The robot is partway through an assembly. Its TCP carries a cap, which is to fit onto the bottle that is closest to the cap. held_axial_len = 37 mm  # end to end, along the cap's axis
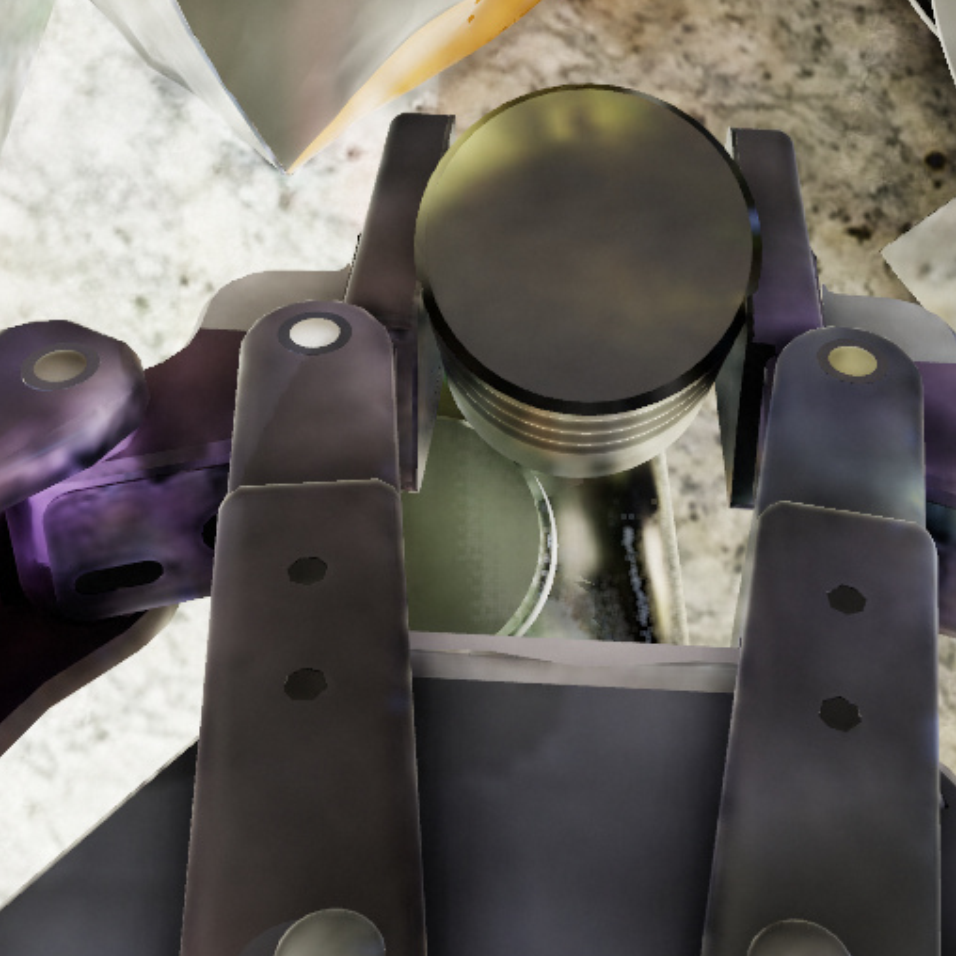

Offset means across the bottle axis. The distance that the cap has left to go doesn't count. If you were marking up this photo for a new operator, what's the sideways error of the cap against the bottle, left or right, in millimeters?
Right, 18 mm
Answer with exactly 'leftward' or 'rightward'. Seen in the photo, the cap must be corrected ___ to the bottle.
leftward
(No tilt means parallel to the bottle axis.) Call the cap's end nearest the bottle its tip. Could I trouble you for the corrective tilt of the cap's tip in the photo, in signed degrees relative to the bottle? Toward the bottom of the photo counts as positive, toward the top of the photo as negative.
-4°
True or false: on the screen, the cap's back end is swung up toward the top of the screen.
True
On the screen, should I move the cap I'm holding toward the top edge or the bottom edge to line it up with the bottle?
bottom
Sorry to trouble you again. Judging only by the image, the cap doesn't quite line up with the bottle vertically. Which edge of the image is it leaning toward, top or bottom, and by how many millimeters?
Top, 22 mm
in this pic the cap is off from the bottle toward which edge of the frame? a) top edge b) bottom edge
a
